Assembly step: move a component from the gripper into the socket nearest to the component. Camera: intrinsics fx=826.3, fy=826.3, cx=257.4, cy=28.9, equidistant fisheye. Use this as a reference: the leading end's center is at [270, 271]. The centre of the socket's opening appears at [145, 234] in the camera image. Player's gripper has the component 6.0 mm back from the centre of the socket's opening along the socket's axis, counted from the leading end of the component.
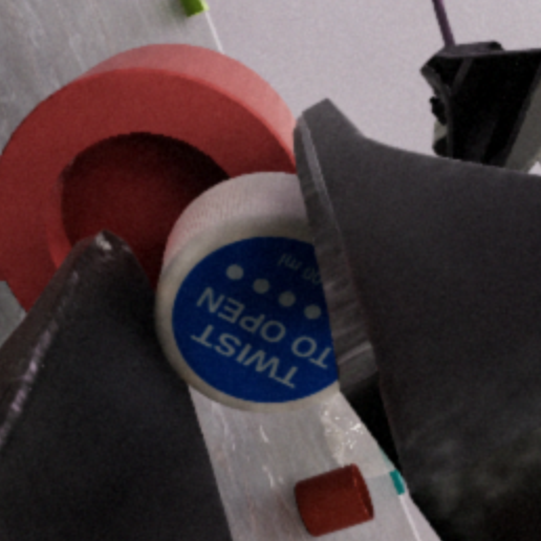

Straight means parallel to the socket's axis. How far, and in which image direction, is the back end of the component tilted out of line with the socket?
2° to the right
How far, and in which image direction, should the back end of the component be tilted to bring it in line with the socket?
2° to the left
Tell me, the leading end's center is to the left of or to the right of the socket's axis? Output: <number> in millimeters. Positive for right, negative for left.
19.1
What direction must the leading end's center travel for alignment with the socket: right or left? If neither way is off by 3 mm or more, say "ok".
Left
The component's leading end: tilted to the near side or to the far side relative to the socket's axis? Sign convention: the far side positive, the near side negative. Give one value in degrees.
-3
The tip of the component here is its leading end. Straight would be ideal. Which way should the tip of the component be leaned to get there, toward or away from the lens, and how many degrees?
Away from the lens, 3°
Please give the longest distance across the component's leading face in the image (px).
212 px
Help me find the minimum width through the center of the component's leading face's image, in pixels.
187 px
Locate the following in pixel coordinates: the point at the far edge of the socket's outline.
[124, 323]
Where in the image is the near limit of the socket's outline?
[169, 136]
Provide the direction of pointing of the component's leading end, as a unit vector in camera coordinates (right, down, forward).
[0.02, -0.16, 0.99]
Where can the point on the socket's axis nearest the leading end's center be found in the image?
[139, 248]
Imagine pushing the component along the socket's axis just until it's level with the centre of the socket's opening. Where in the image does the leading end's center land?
[271, 255]
